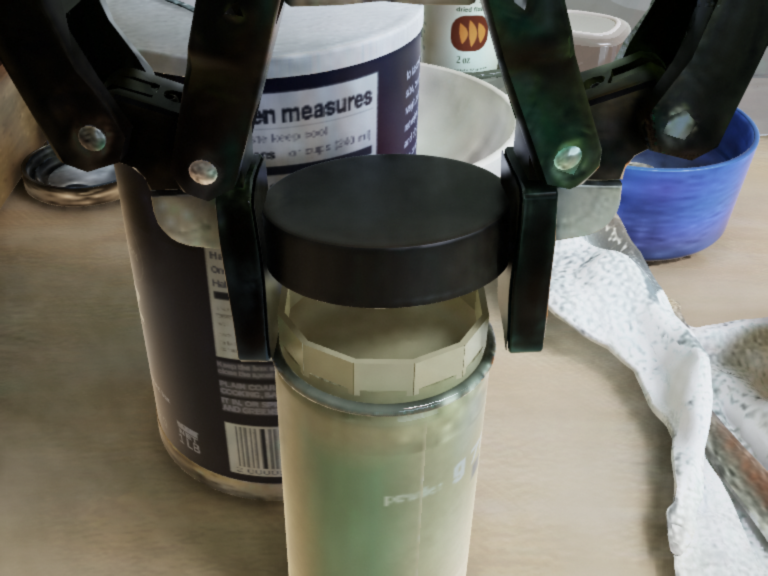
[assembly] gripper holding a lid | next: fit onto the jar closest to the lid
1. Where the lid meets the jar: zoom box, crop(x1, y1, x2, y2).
crop(150, 150, 570, 570)
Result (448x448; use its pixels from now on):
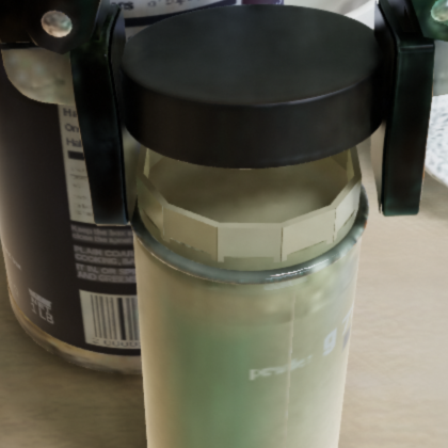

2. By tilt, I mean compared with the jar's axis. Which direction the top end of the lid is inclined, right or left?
It is inclined to the left.

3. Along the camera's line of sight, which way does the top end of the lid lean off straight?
Away from the camera

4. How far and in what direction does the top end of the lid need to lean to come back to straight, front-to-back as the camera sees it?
6° toward the camera

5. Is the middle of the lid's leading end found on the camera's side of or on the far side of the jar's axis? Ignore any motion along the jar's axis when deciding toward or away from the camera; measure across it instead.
Far side

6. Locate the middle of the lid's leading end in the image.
(254, 105)

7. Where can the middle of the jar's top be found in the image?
(247, 158)

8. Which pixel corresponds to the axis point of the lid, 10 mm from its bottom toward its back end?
(252, 57)

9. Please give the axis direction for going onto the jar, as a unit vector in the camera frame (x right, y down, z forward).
[-0.02, 0.83, 0.56]

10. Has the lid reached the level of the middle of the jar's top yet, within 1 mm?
No

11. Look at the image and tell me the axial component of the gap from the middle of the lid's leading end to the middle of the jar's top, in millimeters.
10.3 mm

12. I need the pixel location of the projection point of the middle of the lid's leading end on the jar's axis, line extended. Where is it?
(248, 113)

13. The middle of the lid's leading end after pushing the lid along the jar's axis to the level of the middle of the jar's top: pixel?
(253, 150)
